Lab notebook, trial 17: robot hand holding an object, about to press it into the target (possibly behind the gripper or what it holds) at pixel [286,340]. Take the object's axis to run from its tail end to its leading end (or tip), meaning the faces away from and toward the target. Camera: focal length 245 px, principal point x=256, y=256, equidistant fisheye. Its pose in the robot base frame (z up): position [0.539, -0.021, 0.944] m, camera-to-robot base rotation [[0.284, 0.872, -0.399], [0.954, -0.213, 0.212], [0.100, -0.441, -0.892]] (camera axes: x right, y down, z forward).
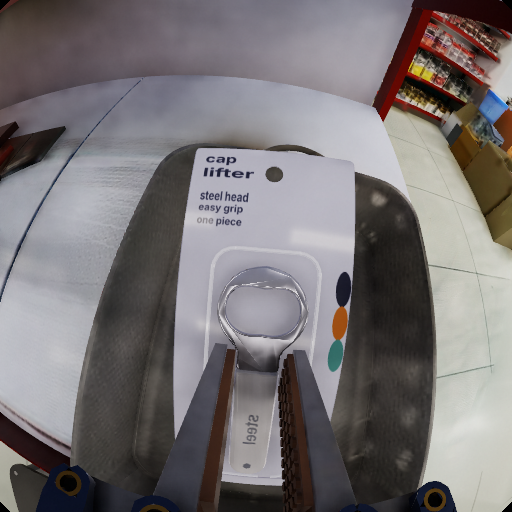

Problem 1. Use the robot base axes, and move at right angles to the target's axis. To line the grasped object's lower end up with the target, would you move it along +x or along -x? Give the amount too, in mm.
0 mm
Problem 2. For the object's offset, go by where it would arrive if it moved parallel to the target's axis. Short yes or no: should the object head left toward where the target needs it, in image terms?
No
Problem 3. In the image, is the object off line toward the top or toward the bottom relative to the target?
Toward the bottom
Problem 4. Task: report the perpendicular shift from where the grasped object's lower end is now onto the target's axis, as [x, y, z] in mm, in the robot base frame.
[-0.4, 21.4, 0.0]
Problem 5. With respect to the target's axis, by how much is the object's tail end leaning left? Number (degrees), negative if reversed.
6.8
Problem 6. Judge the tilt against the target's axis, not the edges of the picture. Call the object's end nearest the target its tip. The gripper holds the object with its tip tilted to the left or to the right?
The tip is tilted to the right.
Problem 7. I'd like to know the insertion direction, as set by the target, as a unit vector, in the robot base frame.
[0.00, 0.00, -1.00]
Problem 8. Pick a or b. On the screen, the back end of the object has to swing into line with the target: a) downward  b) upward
b
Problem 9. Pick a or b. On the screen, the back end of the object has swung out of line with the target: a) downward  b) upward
a
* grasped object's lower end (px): x=259, y=344
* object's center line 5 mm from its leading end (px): x=259, y=348
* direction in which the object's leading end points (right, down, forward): [0.03, 0.08, 1.00]
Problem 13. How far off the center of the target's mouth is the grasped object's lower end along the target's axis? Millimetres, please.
Can't tell exactly when looking along the axis: about 31 to 46 mm. A look from the side would help.
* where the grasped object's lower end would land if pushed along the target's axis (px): x=251, y=351
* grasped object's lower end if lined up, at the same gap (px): x=308, y=328
